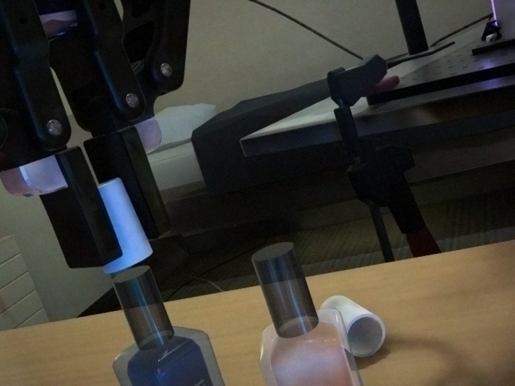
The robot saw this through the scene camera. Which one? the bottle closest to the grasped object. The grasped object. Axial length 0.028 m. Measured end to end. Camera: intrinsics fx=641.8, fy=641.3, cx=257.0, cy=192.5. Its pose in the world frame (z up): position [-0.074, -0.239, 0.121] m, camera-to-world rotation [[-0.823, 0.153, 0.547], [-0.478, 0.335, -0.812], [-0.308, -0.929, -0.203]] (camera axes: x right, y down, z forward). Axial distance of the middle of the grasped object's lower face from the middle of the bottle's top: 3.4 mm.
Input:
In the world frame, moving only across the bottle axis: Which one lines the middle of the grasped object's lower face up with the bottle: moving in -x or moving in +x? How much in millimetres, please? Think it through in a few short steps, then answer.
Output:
Move right ≈ -0.9 mm, along [-0.68, -0.73, 0.00]
Move away from the camera ≈ -1.7 mm, along [0.73, -0.68, 0.00]
x: -0.9 × -0.68 + -1.7 × 0.73 = -0.6 mm
So: -x, 0.6 mm
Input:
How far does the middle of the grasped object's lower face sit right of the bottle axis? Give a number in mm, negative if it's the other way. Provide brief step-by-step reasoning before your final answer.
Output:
Bottom at (129, 262), bottle at (130, 273)
Gap along the axis ≈ 3.4 mm
Pushed straight on, it lands at (132, 271)
Its miss has a component of 2.7 px right
Scale that way ≈ 3.08 px/mm
Offset = 2.7 / 3.08 = 0.9 mm
So: +0.9
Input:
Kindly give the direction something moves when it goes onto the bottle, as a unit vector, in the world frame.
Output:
[0.00, 0.00, -1.00]
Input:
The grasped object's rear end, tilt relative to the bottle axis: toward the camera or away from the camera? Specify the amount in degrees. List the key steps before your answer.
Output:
If it were straight, the grasped object would be seen about 76° from end-on
It's seen about 81° from end-on
Its rear end leans 81 - 76 = 5° away from the camera, so its bottom points toward the camera
So: away, 5°
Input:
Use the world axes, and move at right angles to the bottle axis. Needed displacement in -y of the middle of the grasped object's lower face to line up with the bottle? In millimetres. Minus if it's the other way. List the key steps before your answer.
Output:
Move right ≈ -0.9 mm, along [-0.68, -0.73, 0.00]
Move away from the camera ≈ -1.7 mm, along [0.73, -0.68, 0.00]
y: -0.9 × -0.73 + -1.7 × -0.68 = 1.8 mm
So: -1.8
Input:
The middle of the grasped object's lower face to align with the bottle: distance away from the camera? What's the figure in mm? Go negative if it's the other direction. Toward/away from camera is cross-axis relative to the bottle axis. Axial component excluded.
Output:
-1.7
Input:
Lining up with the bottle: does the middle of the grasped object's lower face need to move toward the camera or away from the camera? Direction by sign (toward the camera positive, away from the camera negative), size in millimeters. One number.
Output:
+1.7
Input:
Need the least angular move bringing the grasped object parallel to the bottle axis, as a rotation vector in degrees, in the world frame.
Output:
[-1, -5, 0]
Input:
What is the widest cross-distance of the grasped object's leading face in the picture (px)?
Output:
53 px
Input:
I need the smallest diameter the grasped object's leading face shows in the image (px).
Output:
8 px
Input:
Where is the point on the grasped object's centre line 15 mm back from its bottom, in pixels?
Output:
(111, 221)
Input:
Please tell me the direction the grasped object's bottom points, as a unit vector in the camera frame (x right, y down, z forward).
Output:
[0.37, 0.92, 0.14]
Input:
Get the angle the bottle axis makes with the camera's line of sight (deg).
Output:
75°
